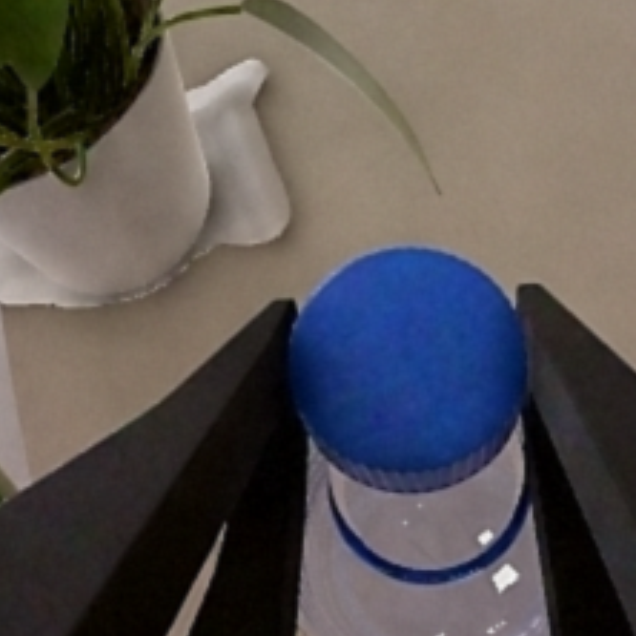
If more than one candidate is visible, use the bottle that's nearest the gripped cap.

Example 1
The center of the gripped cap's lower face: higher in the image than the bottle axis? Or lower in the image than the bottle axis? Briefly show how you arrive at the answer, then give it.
Leading end at (411, 383), bottle at (426, 467)
Gap along the axis ≈ 4.6 mm
Pushed straight on, it lands at (413, 393)
Its miss has a component of 74.5 px toward the top of the picture
Scale that way ≈ 7.16 px/mm
Offset = 74.5 / 7.16 = 10.4 mm
=> Higher

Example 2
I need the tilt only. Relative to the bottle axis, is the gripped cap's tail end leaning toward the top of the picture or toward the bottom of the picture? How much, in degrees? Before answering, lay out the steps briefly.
Leading end at (411, 383)
10 mm back along its center line: (407, 359)
If it were straight, that would be at (406, 358)
The difference has a component of 0.8 px toward the bottom of the picture
At about 7.86 px/mm, that's 0.8 / 7.86 = 0.1 mm
Its tail end leans asin(0.1 / 10) = 1° that way, so its leading end points toward the top of the picture
=> 1 degree down
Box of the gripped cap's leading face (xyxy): [299, 280, 524, 494]
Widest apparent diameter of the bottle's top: 195 px
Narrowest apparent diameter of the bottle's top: 184 px
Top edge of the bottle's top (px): (425, 376)
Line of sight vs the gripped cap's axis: 17 degrees
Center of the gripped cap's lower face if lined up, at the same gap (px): (425, 460)
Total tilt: 1 degree
